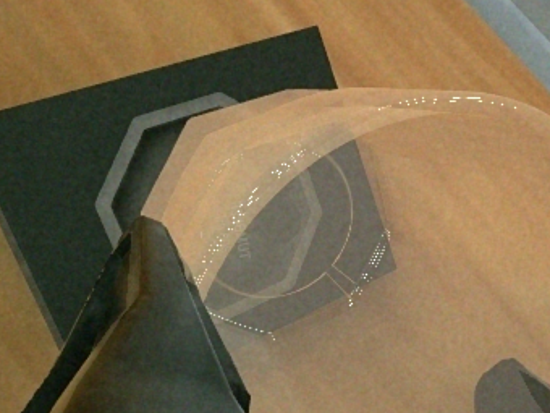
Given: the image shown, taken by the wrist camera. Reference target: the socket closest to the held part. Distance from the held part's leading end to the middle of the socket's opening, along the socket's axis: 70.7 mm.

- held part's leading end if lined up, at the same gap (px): (305, 206)
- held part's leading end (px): (273, 218)
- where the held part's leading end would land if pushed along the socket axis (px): (192, 218)
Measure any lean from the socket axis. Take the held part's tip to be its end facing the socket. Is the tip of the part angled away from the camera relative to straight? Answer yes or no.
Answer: yes
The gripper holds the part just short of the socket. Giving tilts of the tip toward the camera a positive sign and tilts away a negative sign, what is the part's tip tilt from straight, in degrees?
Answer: -6°
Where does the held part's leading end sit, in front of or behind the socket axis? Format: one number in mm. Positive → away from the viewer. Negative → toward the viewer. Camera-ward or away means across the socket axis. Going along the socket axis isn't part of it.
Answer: -9.5
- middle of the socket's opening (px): (218, 208)
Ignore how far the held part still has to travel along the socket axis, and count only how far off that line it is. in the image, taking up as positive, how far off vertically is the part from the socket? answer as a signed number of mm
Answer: -3.0 mm
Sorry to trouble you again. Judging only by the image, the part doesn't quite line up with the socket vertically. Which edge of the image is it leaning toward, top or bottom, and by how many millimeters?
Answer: Bottom, 3.0 mm
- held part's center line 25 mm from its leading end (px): (304, 245)
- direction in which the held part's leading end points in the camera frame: [-0.44, -0.31, 0.84]
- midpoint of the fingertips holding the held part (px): (374, 298)
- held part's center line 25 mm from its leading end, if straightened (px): (316, 218)
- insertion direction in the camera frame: [-0.55, -0.05, 0.83]
